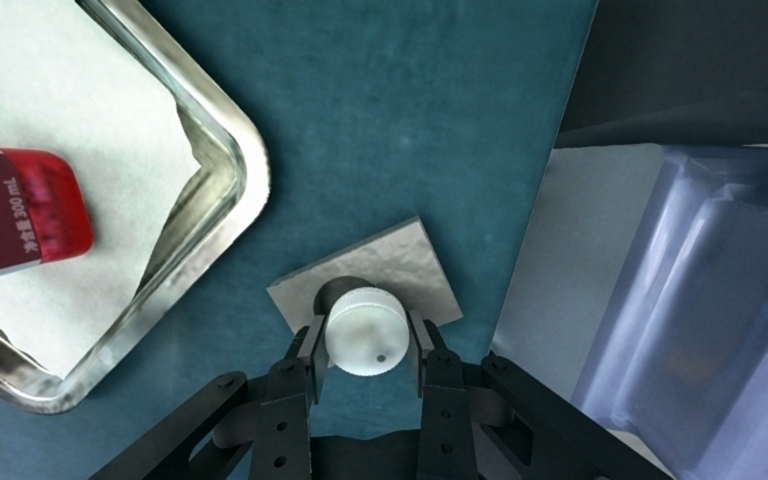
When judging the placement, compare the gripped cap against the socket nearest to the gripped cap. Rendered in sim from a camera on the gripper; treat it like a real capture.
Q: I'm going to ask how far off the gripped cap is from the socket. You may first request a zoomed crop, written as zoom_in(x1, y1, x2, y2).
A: zoom_in(290, 220, 470, 400)
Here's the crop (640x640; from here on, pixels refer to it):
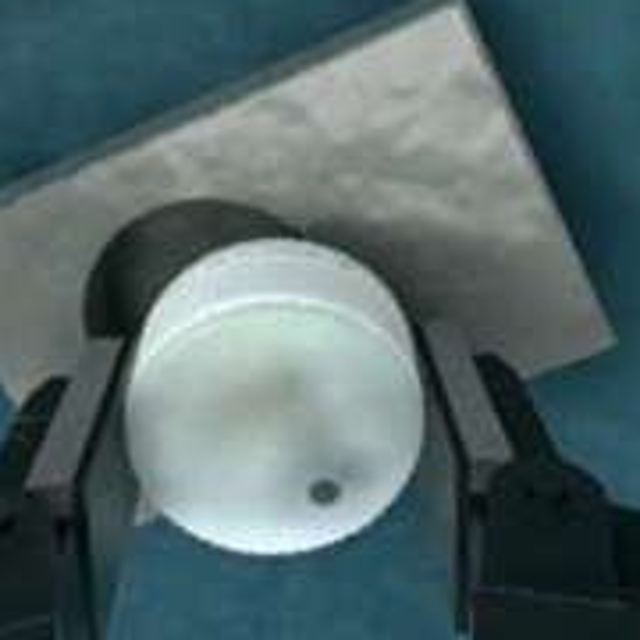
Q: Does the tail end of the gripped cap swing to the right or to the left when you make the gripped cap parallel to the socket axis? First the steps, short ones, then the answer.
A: Leading end at (276, 358)
10 mm back along its center line: (275, 399)
If it were straight, that would be at (268, 398)
The difference has a component of 7.1 px to the right
At about 7.08 px/mm, that's 7.1 / 7.08 = 1.0 mm
Its tail end leans asin(1.0 / 10) = 6° that way, so its leading end points to the left
Answer: Left
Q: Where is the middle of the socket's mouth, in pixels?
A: (213, 321)
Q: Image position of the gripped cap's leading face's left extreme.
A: (142, 332)
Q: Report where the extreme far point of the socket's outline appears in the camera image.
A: (186, 431)
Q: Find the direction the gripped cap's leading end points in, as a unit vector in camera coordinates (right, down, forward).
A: [-0.05, -0.28, 0.96]
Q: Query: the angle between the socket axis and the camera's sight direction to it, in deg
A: 32
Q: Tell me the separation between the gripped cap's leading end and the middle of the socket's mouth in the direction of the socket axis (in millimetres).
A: 5.8
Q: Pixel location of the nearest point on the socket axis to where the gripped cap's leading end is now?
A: (207, 341)
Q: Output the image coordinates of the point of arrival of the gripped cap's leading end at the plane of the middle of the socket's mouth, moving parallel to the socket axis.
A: (280, 338)
